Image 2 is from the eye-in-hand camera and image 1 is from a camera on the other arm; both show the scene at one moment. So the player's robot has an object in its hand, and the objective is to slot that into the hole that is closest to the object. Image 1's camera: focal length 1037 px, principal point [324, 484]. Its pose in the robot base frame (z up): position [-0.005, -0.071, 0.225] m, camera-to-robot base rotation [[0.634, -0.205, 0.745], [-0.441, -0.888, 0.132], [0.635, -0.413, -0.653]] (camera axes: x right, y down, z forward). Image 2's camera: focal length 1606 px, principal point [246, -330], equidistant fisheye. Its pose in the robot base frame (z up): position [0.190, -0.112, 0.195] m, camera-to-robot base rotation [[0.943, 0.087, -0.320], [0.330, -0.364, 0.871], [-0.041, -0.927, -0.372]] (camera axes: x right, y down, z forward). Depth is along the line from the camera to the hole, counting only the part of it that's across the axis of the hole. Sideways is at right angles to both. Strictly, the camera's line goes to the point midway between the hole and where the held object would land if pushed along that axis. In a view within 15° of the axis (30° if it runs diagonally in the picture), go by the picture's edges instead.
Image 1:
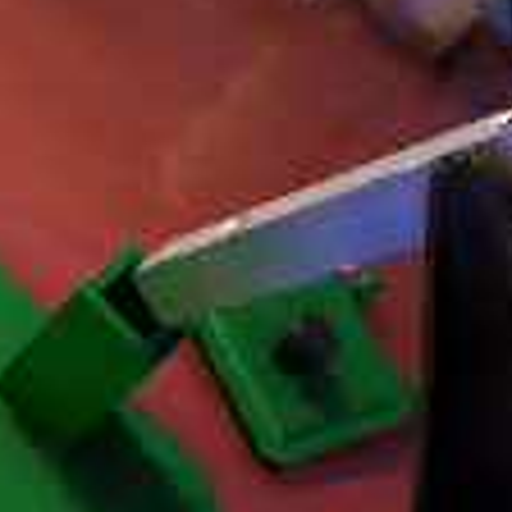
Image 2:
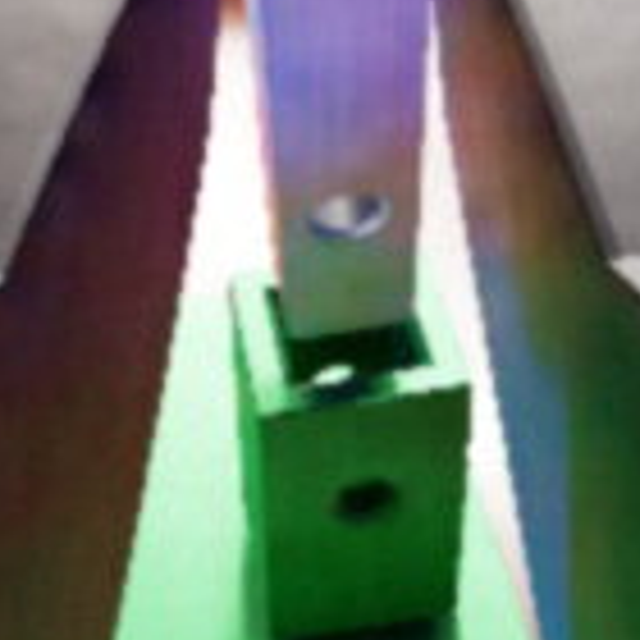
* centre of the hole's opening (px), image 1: [143, 302]
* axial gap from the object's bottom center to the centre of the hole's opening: 7 mm
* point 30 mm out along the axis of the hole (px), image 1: [219, 226]
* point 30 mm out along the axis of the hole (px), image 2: [344, 122]
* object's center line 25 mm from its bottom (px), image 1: [243, 257]
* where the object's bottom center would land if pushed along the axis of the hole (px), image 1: [142, 304]
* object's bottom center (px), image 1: [159, 287]

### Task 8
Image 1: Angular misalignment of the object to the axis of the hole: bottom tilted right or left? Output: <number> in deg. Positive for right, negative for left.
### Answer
-18.1

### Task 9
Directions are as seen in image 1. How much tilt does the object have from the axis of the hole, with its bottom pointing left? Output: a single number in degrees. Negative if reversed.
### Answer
18.1
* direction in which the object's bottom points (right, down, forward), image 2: [0.06, 0.76, 0.65]
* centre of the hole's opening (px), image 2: [346, 326]

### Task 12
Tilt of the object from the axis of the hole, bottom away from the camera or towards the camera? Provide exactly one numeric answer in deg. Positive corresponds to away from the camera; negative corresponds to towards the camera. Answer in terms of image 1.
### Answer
4.3

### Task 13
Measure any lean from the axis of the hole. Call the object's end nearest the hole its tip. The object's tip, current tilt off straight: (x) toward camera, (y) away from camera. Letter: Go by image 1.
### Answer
y

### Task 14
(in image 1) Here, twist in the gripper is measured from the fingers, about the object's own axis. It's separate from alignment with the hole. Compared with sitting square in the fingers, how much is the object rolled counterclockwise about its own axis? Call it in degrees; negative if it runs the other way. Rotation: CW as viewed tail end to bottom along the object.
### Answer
10.3
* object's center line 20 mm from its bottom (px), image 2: [337, 193]
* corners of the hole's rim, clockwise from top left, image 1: [100, 293], [135, 261], [184, 311], [152, 344]
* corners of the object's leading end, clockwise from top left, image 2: [273, 243], [387, 225], [409, 325], [291, 344]

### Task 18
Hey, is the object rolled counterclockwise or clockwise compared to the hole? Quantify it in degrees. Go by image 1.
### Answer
1.5° clockwise
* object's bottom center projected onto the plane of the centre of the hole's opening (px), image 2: [340, 327]
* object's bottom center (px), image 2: [340, 284]
